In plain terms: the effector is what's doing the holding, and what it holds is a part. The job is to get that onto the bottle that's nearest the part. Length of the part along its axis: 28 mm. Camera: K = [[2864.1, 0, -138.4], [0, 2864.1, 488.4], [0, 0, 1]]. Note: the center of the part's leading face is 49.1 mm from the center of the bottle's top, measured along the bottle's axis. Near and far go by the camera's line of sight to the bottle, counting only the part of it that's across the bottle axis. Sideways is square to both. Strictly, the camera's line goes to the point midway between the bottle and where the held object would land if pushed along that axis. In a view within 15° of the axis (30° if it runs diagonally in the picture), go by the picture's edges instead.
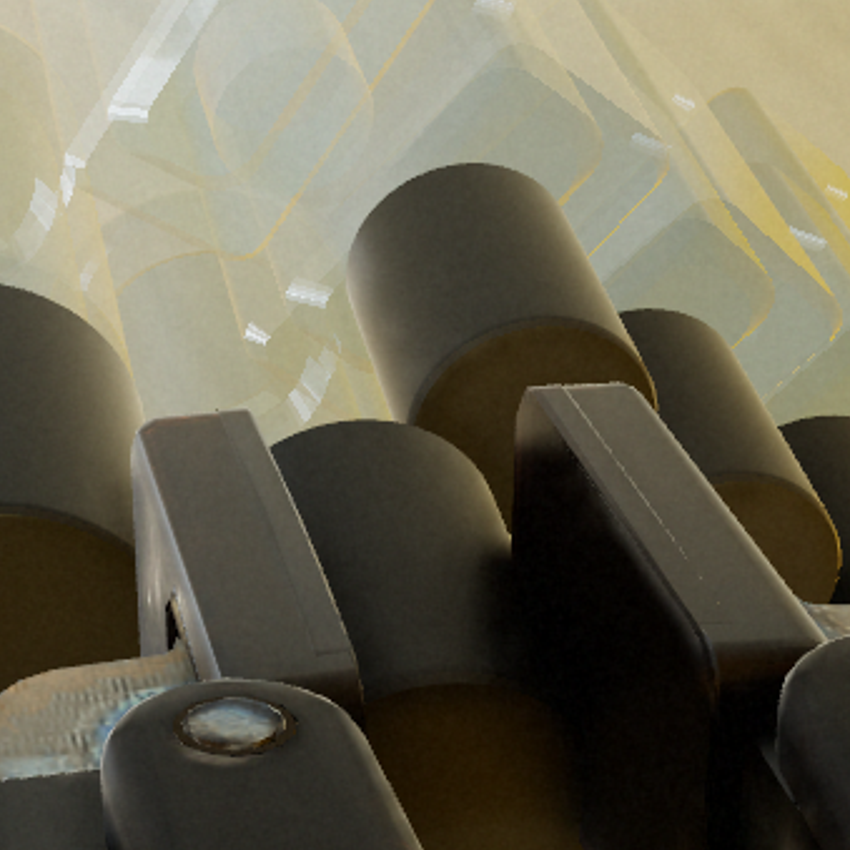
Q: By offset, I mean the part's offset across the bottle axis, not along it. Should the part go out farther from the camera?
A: No
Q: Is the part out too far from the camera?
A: Yes
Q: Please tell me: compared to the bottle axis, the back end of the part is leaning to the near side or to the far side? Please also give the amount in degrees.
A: 0 deg
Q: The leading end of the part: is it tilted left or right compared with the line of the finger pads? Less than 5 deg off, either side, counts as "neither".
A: neither
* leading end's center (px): (348, 547)
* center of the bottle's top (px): (293, 122)
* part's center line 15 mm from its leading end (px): (393, 686)
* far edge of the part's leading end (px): (388, 660)
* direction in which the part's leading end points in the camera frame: [-0.04, -0.54, 0.84]
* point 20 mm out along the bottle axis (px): (337, 241)
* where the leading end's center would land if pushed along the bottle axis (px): (239, 203)
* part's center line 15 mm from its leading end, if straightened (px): (392, 686)
